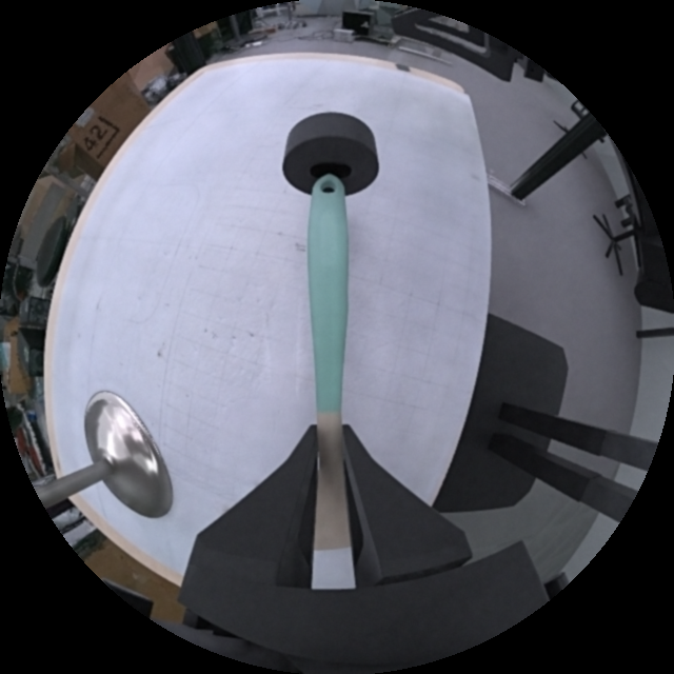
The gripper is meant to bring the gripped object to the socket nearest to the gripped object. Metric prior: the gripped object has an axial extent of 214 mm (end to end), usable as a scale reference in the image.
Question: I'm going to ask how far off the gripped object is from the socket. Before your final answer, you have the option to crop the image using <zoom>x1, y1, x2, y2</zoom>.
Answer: <zoom>250, 120, 420, 290</zoom>
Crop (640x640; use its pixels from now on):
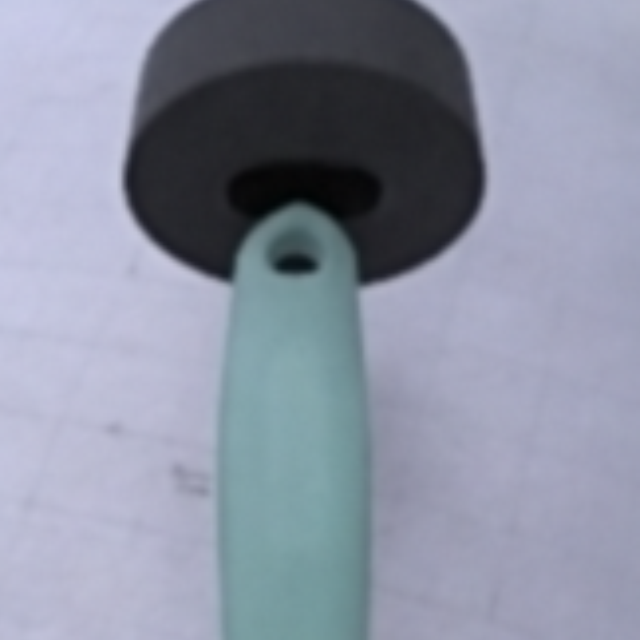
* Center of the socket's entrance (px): (304, 193)
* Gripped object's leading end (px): (298, 216)
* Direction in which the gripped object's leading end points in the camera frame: [-0.01, -1.00, -0.06]
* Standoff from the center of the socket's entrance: 4.1 mm
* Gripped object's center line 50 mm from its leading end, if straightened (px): (296, 570)
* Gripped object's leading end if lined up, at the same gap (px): (304, 214)
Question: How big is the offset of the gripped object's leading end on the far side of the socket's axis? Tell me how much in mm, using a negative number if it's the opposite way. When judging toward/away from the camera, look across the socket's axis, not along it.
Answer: 0.3
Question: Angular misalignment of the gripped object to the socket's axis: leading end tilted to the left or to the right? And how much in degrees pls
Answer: 0 deg
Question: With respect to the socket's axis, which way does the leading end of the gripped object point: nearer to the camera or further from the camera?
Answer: Nearer
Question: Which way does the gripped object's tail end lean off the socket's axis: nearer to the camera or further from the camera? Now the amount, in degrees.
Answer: Further, 7 deg
